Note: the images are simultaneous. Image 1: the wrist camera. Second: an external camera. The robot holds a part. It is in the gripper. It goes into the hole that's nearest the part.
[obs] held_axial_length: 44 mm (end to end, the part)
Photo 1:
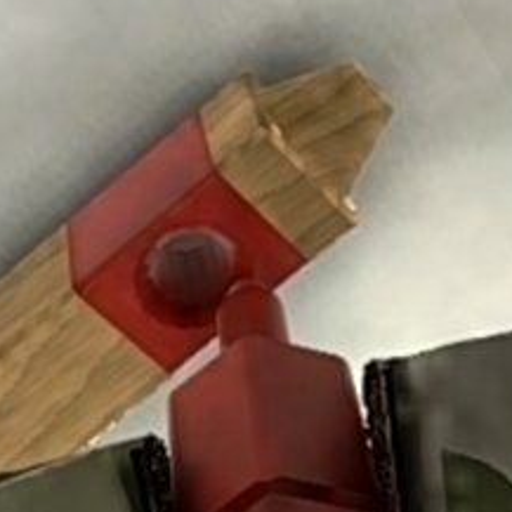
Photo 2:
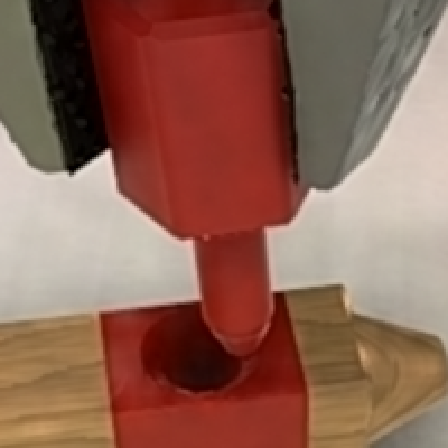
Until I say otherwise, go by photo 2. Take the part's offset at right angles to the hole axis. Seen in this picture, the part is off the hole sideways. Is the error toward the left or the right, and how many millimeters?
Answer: Toward the right, 4 mm

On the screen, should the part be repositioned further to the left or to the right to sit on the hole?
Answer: It should be repositioned further to the left.

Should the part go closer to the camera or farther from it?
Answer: Farther

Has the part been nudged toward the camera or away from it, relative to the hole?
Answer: Toward it

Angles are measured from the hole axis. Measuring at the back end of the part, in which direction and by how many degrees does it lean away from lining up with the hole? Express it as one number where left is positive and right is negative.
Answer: +3.4°

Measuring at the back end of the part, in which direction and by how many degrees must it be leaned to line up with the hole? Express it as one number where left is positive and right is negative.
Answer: -3.4°

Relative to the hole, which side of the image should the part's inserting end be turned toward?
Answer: Left
